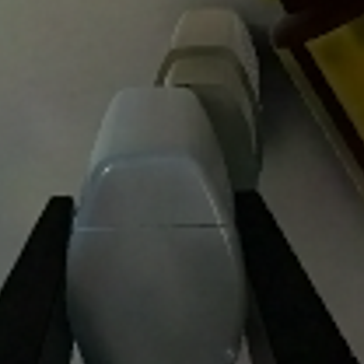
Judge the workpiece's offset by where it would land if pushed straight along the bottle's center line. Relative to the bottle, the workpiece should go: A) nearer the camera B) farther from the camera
A
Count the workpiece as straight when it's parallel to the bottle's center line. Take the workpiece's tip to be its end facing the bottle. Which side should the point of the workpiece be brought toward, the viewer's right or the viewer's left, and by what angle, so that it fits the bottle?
The viewer's right, 4.5°
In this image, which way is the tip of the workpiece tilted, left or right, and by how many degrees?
Left, 4.5 degrees
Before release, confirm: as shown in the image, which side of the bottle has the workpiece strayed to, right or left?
Left
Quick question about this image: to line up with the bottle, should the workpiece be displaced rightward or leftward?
It should be displaced rightward.
